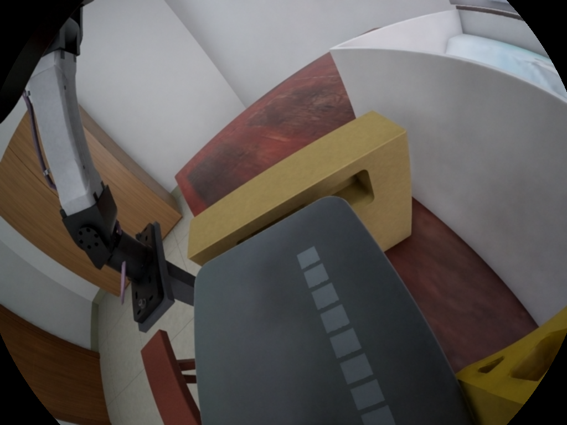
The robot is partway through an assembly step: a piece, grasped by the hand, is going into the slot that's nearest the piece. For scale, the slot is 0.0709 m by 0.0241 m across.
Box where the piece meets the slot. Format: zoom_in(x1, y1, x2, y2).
zoom_in(80, 85, 420, 425)
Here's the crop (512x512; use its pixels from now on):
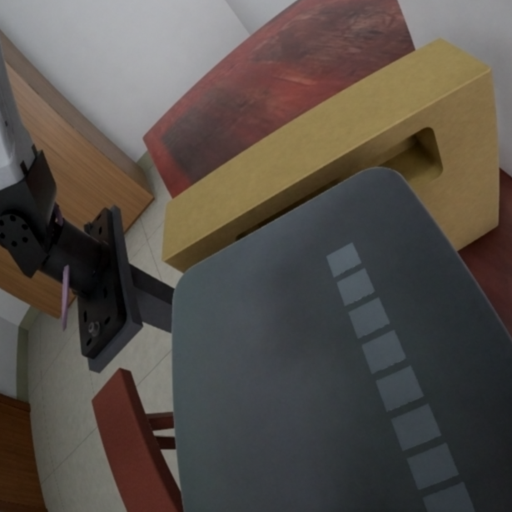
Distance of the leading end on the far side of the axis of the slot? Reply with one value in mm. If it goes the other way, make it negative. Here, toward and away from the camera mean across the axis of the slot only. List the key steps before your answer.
Leading end at [288, 242], slot at [343, 205]
Gap along the axis ≈ 11.0 mm
Pushed straight in, it lands at [281, 215]
Its miss has a component of 12.0 px towards the camera
Scale that way ≈ 2.14 px/mm
Offset = 12.0 / 2.14 = 5.6 mm
=> -5.6
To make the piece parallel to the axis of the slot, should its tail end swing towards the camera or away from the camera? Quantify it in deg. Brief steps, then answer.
If it were straight, the piece would be seen about 53° from end-on
It's seen about 48° from end-on
Its tail end leans 53 - 48 = 5° towards the camera, so its leading end points away from the camera
=> away, 5 deg
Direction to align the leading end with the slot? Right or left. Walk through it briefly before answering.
Leading end at [288, 242], slot at [343, 205]
Gap along the axis ≈ 11.0 mm
Pushed straight in, it lands at [281, 215]
Its miss has a component of 62.1 px left
Scale that way ≈ 3.21 px/mm
Offset = 62.1 / 3.21 = 19.3 mm
=> right
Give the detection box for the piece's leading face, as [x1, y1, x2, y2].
[180, 160, 396, 300]
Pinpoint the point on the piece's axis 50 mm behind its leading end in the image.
[337, 420]
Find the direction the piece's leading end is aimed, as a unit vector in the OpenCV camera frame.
[-0.22, -0.61, 0.76]
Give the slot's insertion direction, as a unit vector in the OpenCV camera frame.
[-0.24, -0.66, 0.71]
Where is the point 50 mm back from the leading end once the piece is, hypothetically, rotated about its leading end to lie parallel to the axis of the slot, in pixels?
[339, 422]
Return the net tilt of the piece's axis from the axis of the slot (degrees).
4 deg
